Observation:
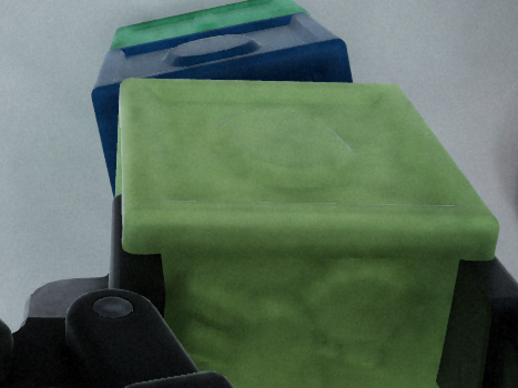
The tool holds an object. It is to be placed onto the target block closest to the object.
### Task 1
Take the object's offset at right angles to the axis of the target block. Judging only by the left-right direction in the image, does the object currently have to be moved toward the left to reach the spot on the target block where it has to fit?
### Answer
Yes

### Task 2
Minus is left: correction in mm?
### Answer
-0.8 mm

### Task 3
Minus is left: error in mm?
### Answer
0.8 mm

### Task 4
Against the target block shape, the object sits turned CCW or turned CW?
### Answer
CW

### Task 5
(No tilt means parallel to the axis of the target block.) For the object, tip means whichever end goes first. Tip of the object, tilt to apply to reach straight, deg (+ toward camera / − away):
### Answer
-12°

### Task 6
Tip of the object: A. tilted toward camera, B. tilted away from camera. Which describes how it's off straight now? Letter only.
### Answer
A

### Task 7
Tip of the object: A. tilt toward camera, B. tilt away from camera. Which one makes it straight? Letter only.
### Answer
B
